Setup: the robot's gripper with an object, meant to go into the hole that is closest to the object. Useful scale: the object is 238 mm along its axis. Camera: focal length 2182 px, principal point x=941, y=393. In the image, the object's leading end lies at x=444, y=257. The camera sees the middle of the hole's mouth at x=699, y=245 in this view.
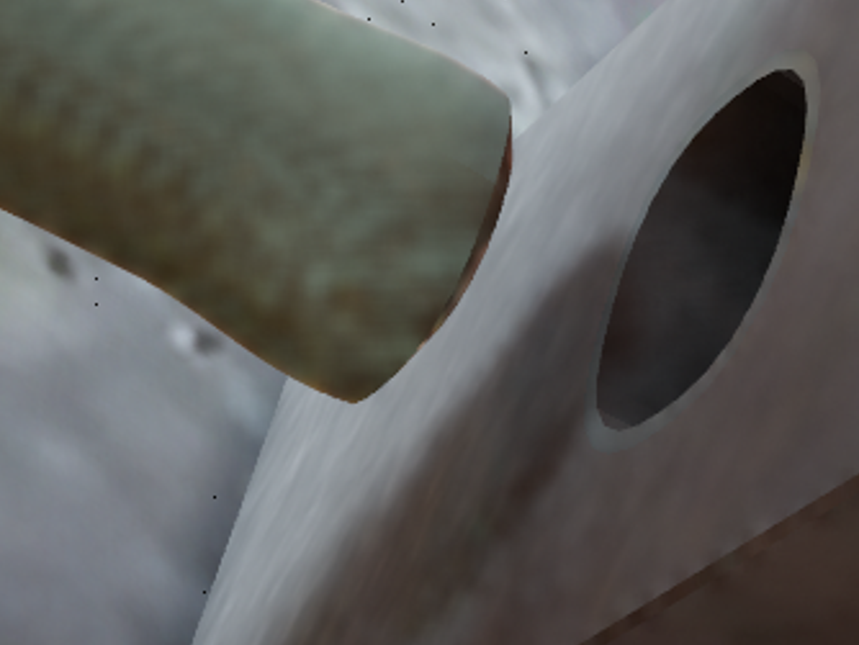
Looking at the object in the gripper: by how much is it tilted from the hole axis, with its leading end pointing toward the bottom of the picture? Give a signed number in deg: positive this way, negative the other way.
0
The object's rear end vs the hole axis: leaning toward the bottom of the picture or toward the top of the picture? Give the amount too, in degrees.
0°
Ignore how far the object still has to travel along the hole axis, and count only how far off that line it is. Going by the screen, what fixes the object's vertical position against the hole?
Bring it higher
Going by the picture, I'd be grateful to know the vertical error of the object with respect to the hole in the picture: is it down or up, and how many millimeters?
Down, 10 mm
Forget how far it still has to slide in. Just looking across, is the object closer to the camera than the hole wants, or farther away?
farther away
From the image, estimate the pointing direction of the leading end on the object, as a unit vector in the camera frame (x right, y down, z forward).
[0.76, 0.45, 0.47]
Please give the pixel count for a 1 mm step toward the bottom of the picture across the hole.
14.4
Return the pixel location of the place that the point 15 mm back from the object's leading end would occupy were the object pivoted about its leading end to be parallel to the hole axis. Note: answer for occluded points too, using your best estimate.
x=255, y=151
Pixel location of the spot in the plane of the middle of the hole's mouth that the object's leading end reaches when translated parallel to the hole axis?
x=580, y=333
